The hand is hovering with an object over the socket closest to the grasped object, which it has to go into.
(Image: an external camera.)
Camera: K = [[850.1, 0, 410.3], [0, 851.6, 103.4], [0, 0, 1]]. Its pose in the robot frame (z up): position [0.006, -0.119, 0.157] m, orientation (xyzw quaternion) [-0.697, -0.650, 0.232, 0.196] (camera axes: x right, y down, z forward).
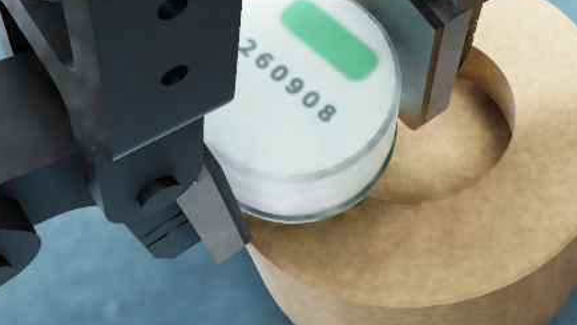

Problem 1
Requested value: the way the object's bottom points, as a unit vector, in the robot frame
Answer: [-0.21, -0.14, -0.97]
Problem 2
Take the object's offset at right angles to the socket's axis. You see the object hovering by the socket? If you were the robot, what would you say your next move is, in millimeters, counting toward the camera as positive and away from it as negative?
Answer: -2.7 mm
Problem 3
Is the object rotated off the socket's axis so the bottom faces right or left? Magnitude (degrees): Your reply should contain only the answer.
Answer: left, 6.0 degrees
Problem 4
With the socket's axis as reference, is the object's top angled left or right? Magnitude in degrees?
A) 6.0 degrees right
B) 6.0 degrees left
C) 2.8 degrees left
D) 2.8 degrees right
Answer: A
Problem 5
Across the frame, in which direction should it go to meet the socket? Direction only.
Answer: right
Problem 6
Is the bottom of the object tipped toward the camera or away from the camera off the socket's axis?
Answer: away
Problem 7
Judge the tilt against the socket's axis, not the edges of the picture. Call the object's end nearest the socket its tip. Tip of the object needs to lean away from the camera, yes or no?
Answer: No
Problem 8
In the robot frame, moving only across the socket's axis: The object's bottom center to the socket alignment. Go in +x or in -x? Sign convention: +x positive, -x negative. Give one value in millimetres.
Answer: -6.0
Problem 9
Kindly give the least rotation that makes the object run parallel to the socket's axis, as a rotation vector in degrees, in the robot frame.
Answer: [8, -12, 0]
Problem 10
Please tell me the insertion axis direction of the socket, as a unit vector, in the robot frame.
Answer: [0.00, 0.00, -1.00]
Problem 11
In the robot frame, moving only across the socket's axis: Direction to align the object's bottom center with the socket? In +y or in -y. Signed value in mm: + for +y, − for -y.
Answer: +19.4
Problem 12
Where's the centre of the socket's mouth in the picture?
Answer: [412, 111]
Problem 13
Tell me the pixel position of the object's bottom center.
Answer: [296, 126]
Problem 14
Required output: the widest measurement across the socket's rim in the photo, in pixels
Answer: 206 px
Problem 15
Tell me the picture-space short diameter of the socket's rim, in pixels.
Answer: 169 px
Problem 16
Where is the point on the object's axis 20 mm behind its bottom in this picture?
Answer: [291, 75]
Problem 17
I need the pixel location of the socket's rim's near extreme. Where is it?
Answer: [435, 199]
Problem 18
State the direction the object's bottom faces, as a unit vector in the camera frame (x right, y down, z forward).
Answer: [-0.08, 0.39, 0.92]
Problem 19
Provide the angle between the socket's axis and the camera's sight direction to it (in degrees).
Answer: 34.9 degrees
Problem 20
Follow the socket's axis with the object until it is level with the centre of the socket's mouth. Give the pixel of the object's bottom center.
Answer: [303, 148]
